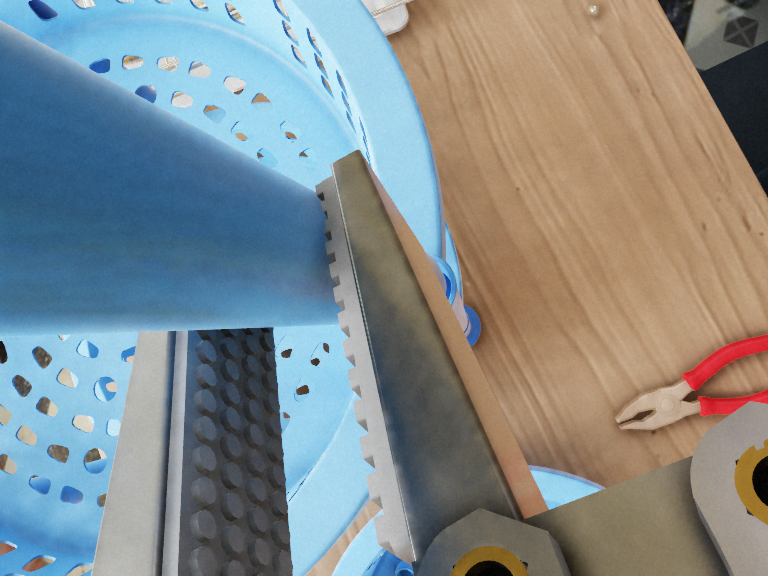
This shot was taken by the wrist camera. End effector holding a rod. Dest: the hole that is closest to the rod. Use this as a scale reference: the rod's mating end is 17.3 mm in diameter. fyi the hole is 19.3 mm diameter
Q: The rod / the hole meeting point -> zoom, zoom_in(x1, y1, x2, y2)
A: zoom_in(350, 210, 490, 350)
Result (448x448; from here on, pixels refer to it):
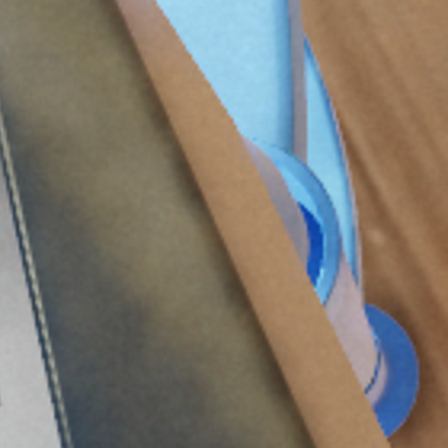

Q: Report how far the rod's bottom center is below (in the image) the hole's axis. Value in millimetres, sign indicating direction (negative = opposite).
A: 0

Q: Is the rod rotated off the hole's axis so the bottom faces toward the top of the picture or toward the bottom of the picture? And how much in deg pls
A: Unclear from this view: probably between 14° up and 18° down. A closer look or another angle would help.

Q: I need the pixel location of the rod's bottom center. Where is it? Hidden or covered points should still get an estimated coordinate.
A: (222, 248)

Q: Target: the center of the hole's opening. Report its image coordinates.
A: (224, 247)

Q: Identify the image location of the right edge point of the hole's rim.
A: (324, 246)

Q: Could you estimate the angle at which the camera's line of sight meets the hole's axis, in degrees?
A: 8°

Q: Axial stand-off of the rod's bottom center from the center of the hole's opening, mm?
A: Can't tell exactly from nearly end-on: probably 0 to 17 mm. A side view would help.

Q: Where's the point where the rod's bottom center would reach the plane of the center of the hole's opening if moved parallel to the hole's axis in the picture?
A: (225, 251)
